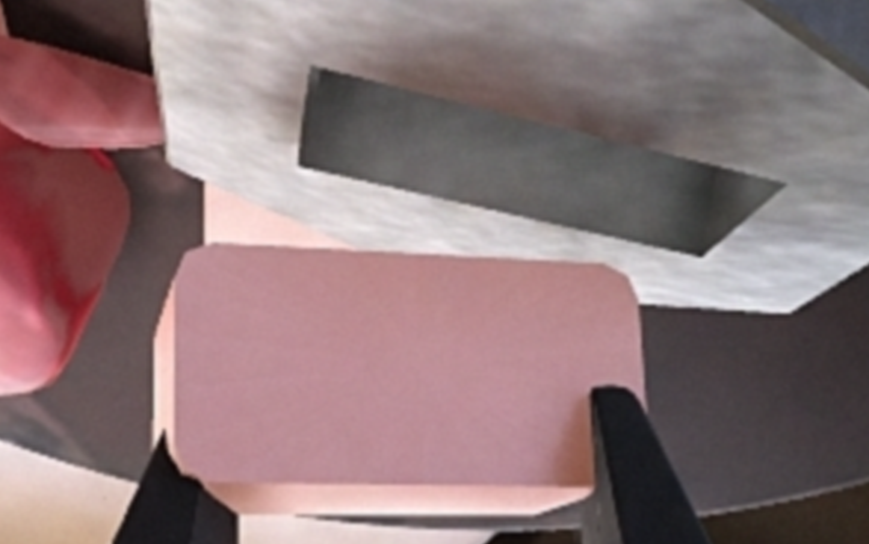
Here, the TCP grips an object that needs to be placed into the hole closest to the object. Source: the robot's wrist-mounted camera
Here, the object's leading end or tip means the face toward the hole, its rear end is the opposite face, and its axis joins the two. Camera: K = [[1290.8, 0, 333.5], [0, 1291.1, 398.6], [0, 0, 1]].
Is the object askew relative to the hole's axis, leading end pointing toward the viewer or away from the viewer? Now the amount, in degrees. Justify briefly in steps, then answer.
If it were straight, the object would be seen about 73° from end-on
It's seen about 73° from end-on
Its rear end leans 73 - 73 = 0°
Answer: 0°
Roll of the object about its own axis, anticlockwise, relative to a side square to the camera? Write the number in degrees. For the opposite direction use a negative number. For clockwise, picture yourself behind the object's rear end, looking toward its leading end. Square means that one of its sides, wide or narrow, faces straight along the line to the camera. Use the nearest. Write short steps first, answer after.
Across its leading end, its midline runs from (169, 279) to (582, 297)
Square to the camera, that would run from (171, 295) to (597, 281)
So it's rolled about 15° clockwise
Answer: -15
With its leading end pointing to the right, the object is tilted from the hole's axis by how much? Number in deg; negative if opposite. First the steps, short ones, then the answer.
Leading end at (383, 288)
10 mm back along its center line: (386, 398)
If it were straight, that would be at (359, 395)
The difference has a component of 27.2 px to the right
At about 11.46 px/mm, that's 27.2 / 11.46 = 2.4 mm
Its rear end leans asin(2.4 / 10) = 14° that way, so its leading end points to the left
Answer: -14
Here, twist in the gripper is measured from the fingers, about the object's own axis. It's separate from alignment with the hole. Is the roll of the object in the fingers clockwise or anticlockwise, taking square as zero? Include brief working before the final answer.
Across its leading end, its midline runs from (169, 279) to (582, 297)
Square in the fingers, that would run from (172, 297) to (598, 279)
So it's rolled about 17° clockwise
Answer: Clockwise
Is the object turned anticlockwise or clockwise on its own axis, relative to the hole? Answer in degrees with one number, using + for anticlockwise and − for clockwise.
-8
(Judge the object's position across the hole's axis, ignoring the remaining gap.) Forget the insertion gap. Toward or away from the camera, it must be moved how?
Toward the camera
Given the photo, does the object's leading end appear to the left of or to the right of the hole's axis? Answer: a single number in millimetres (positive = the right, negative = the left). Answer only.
-9.8
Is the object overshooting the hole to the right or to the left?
left
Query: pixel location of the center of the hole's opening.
(521, 173)
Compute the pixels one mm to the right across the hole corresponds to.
11.4
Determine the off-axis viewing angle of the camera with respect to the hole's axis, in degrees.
67
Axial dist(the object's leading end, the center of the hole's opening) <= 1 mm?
No
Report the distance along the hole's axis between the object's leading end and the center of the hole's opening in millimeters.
12.1 mm
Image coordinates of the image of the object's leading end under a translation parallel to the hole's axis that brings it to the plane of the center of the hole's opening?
(411, 163)
